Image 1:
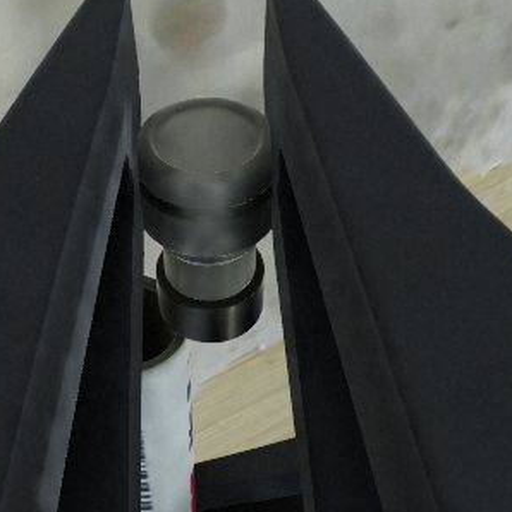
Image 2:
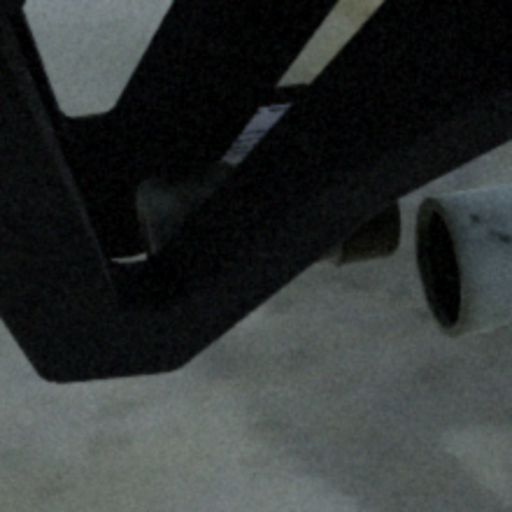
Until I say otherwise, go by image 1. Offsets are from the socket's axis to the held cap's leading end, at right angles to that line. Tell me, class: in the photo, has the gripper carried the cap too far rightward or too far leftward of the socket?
It has carried it too far rightward.
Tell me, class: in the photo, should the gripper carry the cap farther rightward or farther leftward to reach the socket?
It should carry it farther leftward.
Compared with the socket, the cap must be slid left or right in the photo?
Left
